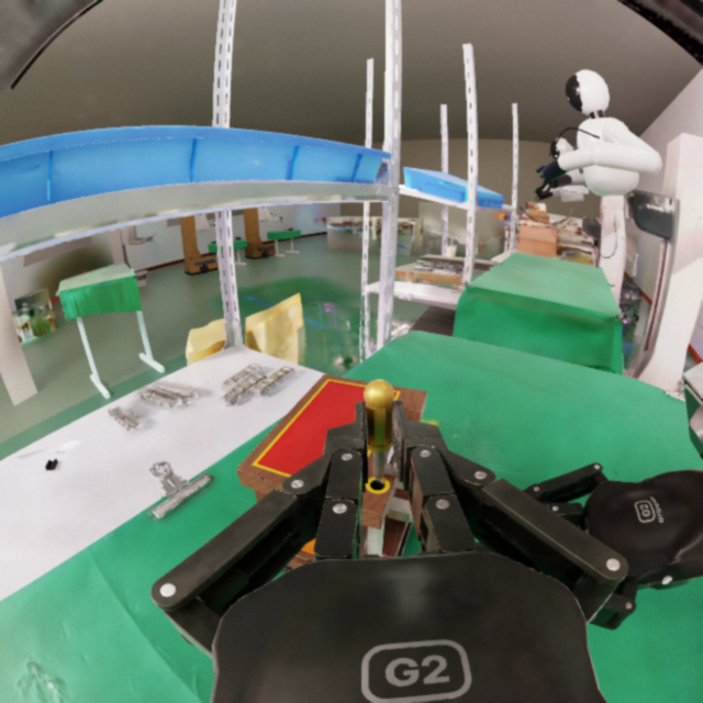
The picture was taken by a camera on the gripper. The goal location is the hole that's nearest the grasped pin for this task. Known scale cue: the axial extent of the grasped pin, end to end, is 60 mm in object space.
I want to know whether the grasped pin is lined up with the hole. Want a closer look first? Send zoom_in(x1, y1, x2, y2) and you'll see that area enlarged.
zoom_in(330, 430, 440, 540)
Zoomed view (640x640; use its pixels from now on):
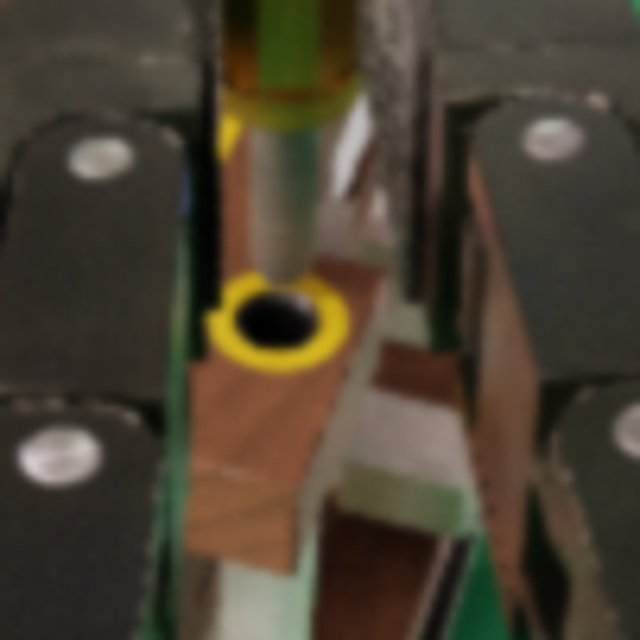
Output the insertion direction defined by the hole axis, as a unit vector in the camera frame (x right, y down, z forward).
[0.02, 0.91, 0.42]
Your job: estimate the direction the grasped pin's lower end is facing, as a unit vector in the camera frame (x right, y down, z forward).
[0.04, 0.91, 0.41]
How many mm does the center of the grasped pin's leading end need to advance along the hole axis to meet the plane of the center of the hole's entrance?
1.9 mm
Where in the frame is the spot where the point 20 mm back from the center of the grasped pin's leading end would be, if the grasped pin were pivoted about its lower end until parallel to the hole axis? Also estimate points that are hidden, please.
[289, 117]
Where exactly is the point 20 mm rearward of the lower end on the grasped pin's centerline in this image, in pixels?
[284, 116]
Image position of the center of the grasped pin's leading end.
[282, 274]
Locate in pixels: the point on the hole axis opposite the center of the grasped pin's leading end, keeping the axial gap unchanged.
[278, 306]
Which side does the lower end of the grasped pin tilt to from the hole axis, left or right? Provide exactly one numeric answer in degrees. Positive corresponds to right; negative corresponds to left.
1
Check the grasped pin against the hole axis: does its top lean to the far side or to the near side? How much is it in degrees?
far side, 1°
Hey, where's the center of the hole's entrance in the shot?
[277, 319]
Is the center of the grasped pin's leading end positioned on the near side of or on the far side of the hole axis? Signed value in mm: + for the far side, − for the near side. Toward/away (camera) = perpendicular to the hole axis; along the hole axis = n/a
4.2
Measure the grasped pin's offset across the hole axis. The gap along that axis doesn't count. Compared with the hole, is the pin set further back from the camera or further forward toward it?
Further back
